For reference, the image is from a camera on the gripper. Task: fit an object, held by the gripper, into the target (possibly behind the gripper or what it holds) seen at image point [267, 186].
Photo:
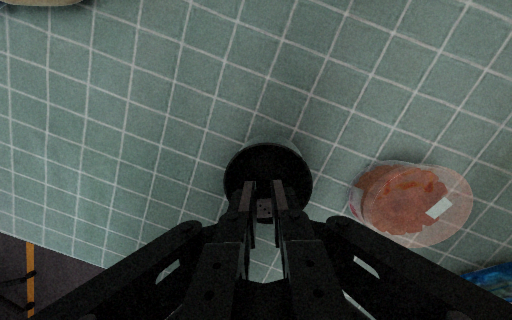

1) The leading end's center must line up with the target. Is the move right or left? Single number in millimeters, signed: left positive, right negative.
-0.1

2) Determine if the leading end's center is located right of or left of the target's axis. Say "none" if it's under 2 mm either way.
none
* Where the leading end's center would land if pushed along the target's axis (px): x=266, y=185

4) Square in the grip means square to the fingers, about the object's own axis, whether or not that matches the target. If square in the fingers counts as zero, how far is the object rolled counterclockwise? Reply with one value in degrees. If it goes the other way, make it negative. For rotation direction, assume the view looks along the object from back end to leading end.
4

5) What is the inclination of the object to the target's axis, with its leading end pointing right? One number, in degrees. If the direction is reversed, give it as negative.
-1
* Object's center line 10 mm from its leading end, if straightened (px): x=263, y=214
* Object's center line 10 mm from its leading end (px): x=264, y=208
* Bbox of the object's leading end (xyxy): [255, 197, 273, 215]
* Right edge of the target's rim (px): x=310, y=191

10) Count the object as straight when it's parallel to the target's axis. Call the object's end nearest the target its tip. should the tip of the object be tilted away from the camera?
no

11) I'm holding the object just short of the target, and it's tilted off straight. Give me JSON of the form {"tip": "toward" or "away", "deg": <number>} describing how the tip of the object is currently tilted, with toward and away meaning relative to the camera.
{"tip": "away", "deg": 24}
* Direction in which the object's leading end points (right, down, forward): [0.04, 0.09, 0.99]
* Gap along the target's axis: 33.7 mm
